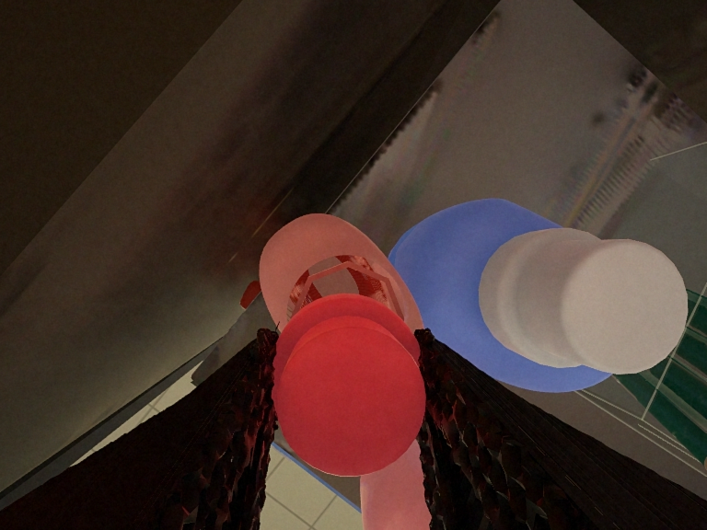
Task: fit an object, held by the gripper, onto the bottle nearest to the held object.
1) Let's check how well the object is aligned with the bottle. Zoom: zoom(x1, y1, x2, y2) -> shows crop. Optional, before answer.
zoom(160, 200, 490, 530)
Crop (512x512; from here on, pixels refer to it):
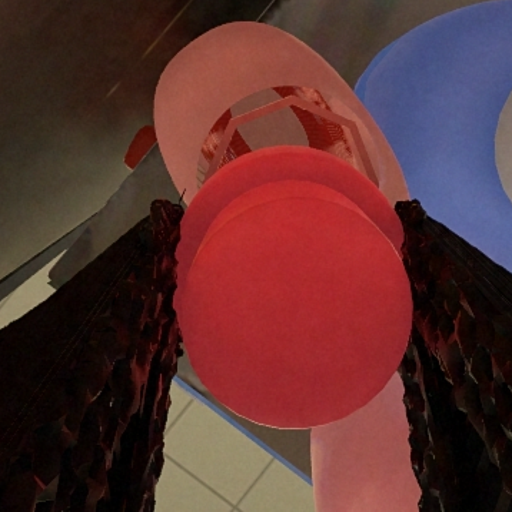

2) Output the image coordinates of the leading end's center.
(288, 255)

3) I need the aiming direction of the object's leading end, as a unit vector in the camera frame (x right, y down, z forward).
[-0.07, 0.01, 1.00]

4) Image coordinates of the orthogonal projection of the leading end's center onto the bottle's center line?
(293, 188)

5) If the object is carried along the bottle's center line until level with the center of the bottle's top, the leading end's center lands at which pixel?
(286, 247)

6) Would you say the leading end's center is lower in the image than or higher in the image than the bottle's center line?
lower

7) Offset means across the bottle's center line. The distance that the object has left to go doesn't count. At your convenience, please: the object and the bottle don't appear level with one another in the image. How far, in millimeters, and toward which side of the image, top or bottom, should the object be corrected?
Toward the top, 11 mm
